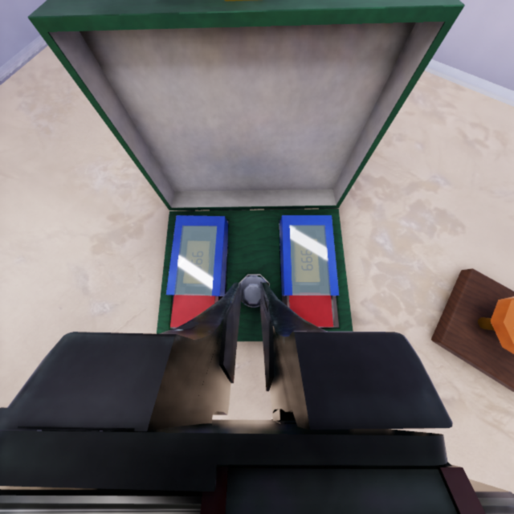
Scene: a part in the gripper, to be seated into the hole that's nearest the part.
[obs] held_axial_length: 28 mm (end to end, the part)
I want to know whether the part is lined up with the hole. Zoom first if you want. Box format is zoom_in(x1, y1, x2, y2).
zoom_in(210, 250, 310, 350)
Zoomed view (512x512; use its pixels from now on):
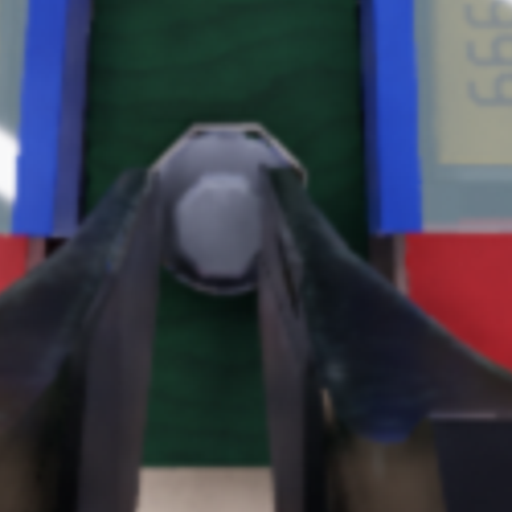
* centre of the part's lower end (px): [226, 204]
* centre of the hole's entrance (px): [225, 204]
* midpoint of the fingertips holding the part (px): [221, 154]
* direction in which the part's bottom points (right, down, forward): [0.01, 0.05, 1.00]
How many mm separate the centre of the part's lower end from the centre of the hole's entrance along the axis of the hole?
Hard to tell from nearly end-on: probably 0 to 14 mm. A look from the side would settle it.
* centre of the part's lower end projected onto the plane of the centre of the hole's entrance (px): [227, 205]
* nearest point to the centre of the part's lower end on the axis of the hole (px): [224, 203]
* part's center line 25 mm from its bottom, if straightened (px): [221, 196]
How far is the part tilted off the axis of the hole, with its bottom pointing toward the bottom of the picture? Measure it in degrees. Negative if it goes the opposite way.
-10
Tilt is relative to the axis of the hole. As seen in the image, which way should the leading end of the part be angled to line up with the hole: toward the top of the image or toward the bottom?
bottom
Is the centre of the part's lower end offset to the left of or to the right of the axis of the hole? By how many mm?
right, 0.3 mm
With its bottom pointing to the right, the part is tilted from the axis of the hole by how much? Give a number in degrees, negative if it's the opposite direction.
0
